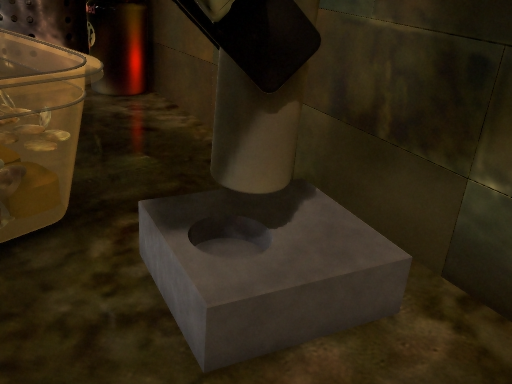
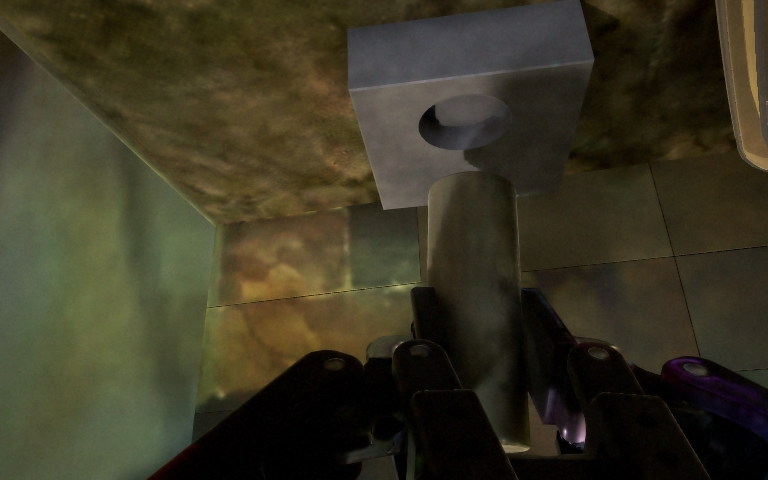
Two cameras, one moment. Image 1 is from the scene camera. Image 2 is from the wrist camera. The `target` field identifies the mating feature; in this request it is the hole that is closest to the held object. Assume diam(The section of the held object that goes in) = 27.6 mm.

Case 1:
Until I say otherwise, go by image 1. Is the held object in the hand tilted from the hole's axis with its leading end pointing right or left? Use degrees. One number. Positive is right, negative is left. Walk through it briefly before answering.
Leading end at [250, 174]
20 mm back along its center line: [256, 119]
If it were straight, that would be at [254, 118]
The difference has a component of 2.1 px right
At about 3.09 px/mm, that's 2.1 / 3.09 = 0.7 mm
Its back end leans asin(0.7 / 20) = 2° that way, so its leading end points left
Answer: -2
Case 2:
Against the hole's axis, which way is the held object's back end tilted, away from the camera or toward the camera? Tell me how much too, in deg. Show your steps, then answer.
Leading end at [250, 174]
20 mm back along its center line: [256, 119]
If it were straight, that would be at [254, 118]
The difference has a component of 1.4 px toward the camera
At about 0.88 px/mm, that's 1.4 / 0.88 = 1.6 mm
Its back end leans asin(1.6 / 20) = 5° that way, so its leading end points away from the camera
Answer: 5 degrees toward
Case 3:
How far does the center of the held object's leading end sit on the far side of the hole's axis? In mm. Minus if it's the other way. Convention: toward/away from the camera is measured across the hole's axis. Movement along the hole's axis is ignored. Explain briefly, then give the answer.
Image 1: leading end at [250, 174], hole at [230, 234]
Image 2: leading end at [471, 192], hole at [464, 124]
Let g be the gap along the axis, d the offset away from image 1's camera, and s the offset to the right in image 1
s ≈ 5.3 mm
In image 1 it looks 20.8 mm out along the axis: 0.87 g + 0.5 d - 0.01 s = 20.8
In image 2 it looks -0.4 mm across the axis (right is positive): 0.86 d - 0.51 s = -0.4
Solving: g = 22.4 mm, d = 2.7 mm
Answer: 2.7
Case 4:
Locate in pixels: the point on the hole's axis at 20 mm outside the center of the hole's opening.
[234, 183]
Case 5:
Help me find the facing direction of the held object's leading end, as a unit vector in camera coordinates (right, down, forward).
[-0.11, 0.87, 0.48]
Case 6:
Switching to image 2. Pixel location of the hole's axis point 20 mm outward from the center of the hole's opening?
[471, 176]
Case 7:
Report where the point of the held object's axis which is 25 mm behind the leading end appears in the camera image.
[473, 264]
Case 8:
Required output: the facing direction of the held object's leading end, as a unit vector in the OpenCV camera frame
[0.05, -0.90, 0.42]
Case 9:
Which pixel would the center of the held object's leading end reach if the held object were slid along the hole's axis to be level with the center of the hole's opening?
[465, 134]
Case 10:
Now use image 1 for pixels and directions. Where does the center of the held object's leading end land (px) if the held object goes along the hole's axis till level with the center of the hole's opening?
[245, 232]
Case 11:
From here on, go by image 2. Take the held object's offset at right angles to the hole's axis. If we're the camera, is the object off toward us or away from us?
away from us
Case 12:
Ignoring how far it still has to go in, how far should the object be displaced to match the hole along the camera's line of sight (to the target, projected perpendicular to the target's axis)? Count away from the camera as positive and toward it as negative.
-5.9 mm
